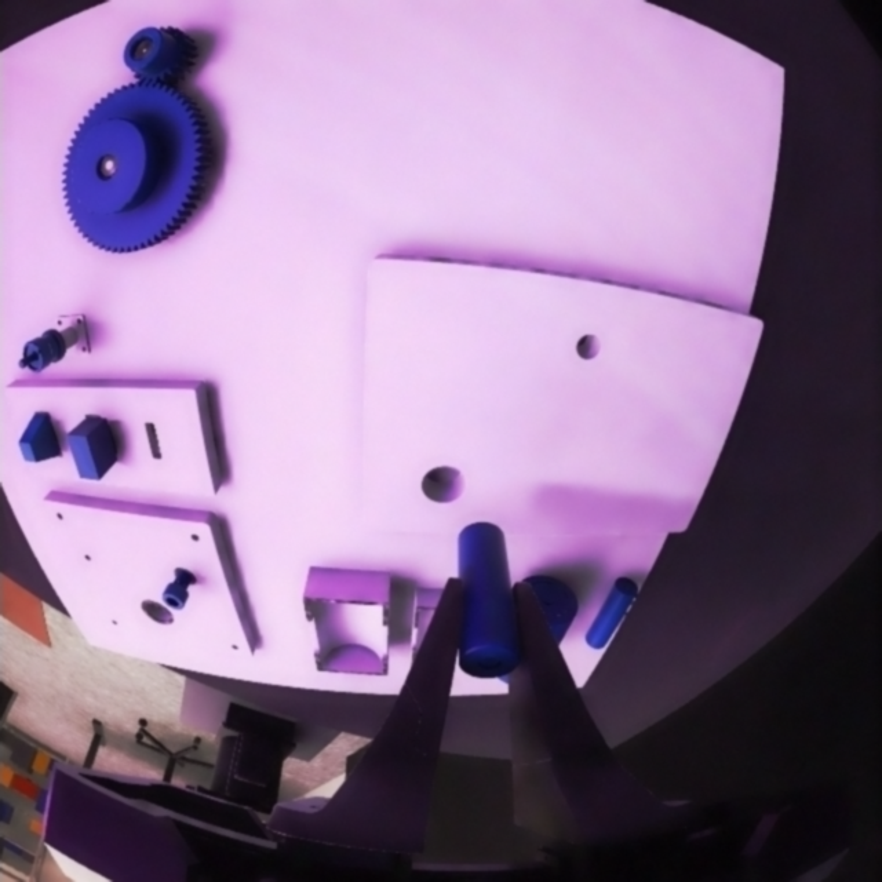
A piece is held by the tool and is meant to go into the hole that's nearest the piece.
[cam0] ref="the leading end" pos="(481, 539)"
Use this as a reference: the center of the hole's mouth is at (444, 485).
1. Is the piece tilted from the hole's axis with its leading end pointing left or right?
right

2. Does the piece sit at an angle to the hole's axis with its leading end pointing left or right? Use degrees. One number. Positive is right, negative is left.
3.9

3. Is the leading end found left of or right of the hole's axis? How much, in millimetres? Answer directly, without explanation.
10.3 mm right

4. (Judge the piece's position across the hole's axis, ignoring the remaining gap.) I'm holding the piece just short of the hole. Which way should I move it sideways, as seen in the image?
Left.

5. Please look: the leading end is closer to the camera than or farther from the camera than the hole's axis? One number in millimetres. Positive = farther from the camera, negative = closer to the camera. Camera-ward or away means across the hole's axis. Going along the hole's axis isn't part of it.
3.2

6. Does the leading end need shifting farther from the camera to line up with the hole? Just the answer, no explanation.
no

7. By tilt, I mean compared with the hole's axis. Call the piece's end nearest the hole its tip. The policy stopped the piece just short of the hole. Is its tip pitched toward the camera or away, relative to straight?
Its tip is pitched away from the camera.

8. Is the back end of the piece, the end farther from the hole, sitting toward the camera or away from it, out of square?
Toward the camera
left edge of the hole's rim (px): (421, 488)
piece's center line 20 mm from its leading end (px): (484, 582)
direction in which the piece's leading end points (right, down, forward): [0.02, -0.47, 0.88]
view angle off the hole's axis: 35.6 deg
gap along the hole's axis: 29.2 mm
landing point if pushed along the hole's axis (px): (471, 488)
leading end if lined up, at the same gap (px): (449, 536)
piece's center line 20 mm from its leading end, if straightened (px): (489, 584)
